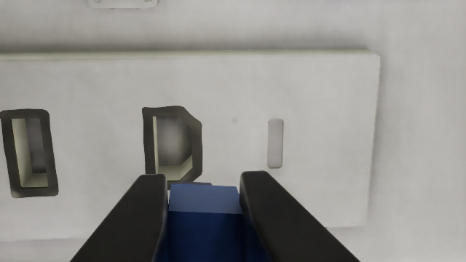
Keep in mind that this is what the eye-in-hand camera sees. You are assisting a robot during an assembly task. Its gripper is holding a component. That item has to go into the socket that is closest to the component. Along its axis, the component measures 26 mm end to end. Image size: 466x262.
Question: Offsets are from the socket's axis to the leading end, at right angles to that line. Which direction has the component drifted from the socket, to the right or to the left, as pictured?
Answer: It has drifted to the right.
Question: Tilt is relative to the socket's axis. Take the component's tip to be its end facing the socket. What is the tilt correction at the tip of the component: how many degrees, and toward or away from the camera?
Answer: 9° toward the camera
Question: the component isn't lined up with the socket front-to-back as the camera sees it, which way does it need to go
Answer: forward, toward the camera
